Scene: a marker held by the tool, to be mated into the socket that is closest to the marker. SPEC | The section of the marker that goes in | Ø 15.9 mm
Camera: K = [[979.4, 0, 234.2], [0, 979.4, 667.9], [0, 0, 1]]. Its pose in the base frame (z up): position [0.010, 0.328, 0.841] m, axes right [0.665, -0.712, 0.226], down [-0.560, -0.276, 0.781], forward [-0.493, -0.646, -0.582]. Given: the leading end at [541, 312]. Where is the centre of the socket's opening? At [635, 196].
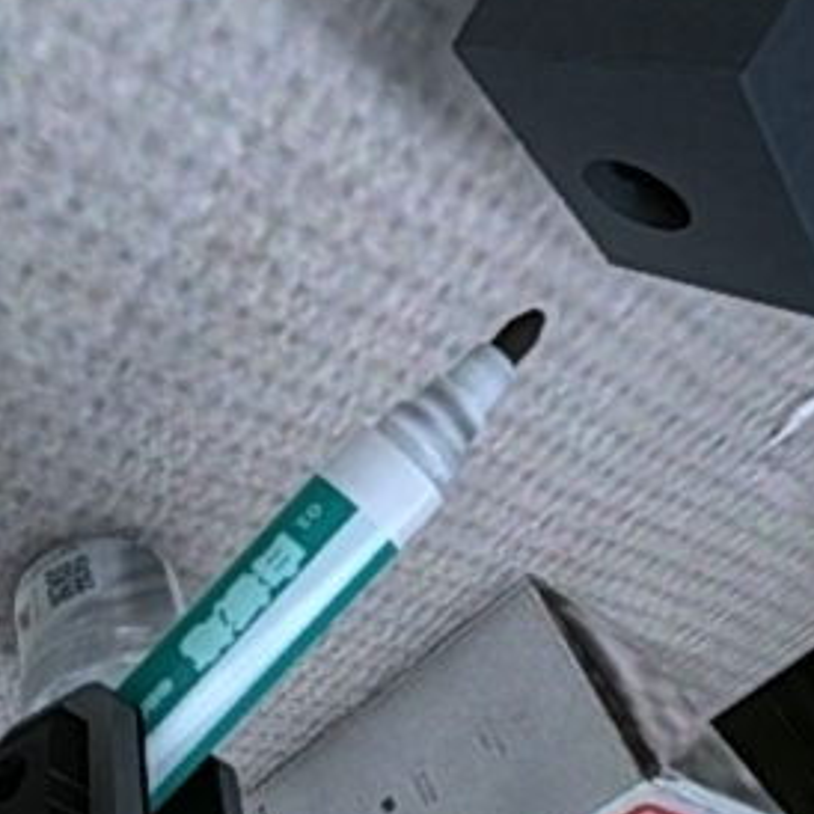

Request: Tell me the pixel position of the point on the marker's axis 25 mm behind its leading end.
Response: [410, 453]
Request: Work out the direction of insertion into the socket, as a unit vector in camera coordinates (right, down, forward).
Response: [0.50, -0.84, -0.19]
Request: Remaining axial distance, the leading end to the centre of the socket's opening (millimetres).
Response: 21.1 mm
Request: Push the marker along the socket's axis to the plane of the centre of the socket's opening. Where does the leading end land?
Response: [633, 163]
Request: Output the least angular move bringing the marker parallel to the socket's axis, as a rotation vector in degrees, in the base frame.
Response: [5, 5, 11]
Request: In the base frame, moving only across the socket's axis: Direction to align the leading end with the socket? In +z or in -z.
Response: -z
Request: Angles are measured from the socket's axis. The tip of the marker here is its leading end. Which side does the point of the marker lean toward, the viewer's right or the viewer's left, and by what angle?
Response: The viewer's right, 12°
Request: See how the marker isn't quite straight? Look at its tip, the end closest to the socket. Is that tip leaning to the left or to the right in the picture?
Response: Right
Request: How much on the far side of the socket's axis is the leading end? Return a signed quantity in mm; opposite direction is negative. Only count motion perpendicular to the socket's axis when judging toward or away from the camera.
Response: -8.5
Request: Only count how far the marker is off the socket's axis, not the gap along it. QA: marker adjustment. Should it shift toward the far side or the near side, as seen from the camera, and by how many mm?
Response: Far side, 8.5 mm
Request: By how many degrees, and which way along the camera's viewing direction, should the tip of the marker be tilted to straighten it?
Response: 6° toward the camera
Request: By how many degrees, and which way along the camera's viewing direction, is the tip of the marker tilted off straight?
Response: 6° away from the camera
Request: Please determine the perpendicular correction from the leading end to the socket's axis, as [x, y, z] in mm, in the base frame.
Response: [-1.8, -7.9, -3.7]
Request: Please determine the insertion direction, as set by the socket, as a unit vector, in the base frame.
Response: [0.90, 0.00, -0.43]
